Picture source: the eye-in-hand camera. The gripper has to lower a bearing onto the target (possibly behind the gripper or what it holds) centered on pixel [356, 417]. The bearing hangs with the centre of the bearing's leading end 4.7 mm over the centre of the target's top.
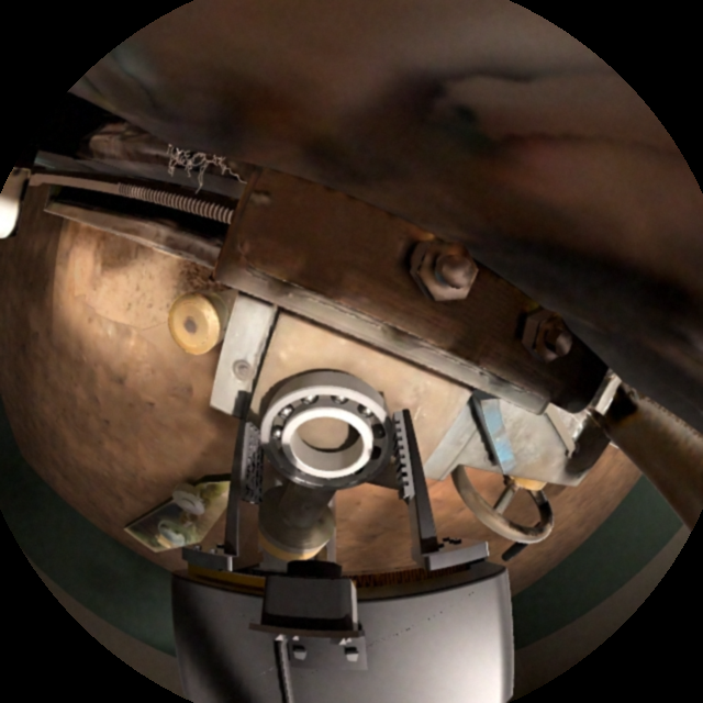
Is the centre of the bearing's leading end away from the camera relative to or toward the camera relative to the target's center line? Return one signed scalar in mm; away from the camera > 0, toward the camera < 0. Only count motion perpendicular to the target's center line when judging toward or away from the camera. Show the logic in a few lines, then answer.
Leading end at (328, 427), target at (356, 417)
Gap along the axis ≈ 4.7 mm
Pushed straight on, it lands at (329, 423)
Its miss has a component of 5.8 px away from the camera
Scale that way ≈ 1.45 px/mm
Offset = 5.8 / 1.45 = 4.0 mm
So: 4.0

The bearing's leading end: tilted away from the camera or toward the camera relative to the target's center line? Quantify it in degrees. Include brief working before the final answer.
If it were straight, the bearing would be seen about 35° from end-on
It's seen about 36° from end-on
Its rear end leans 36 - 35 = 1° away from the camera, so its leading end points toward the camera
So: Toward, 1°

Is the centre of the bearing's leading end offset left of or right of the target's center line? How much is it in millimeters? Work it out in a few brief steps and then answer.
Leading end at (328, 427), target at (356, 417)
Gap along the axis ≈ 4.7 mm
Pushed straight on, it lands at (329, 423)
Its miss has a component of 27.4 px left
Scale that way ≈ 1.75 px/mm
Offset = 27.4 / 1.75 = 15.7 mm
So: Left, 15.7 mm

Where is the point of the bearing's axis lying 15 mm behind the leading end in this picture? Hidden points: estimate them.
(327, 444)

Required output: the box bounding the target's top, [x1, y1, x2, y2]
[239, 296, 481, 492]

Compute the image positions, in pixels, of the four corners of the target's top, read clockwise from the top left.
(285, 296), (481, 380), (404, 492), (239, 442)

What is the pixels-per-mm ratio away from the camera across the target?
1.5

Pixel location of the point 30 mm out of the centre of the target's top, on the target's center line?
(359, 450)

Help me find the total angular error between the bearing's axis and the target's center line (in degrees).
1°
